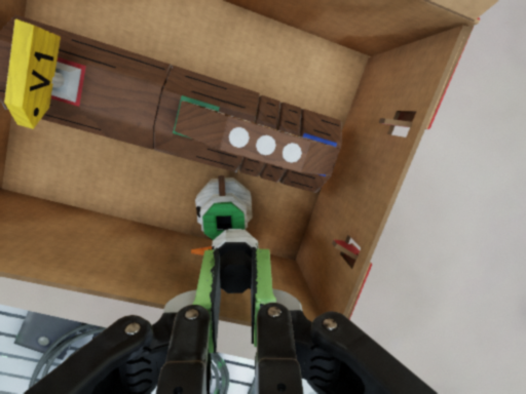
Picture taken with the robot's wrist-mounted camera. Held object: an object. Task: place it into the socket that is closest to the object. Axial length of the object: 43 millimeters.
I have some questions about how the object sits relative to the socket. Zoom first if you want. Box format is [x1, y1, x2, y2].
[170, 190, 280, 300]
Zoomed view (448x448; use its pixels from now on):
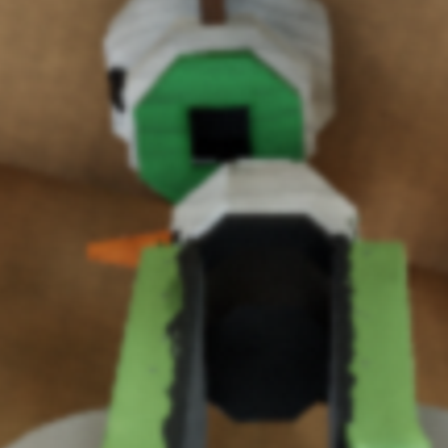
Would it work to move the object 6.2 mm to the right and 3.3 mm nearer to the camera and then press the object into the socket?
No. That move goes the wrong way. Tilt the object's tail end 9° nearer to the camera, pivoting on its leading end. Twist it 5° anticlockwise, as seen from its tail end. Move the object 6.2 mm to the left and 3.3 mm nearer to the camera. Then slide it straight in.
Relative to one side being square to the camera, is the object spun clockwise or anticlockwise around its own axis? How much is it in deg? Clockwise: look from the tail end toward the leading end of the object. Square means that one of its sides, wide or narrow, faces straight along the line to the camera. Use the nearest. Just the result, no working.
1° clockwise
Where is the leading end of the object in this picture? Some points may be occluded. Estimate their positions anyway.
(263, 174)
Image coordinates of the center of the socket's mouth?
(220, 138)
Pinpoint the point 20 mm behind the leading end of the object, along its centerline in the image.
(264, 253)
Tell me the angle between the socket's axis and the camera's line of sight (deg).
20
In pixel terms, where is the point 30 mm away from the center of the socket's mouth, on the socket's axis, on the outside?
(218, 219)
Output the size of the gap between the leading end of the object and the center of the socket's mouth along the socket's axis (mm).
6.5
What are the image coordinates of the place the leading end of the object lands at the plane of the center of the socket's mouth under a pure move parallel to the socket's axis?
(262, 158)
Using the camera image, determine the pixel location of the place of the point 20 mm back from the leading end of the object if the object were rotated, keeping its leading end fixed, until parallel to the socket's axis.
(267, 230)
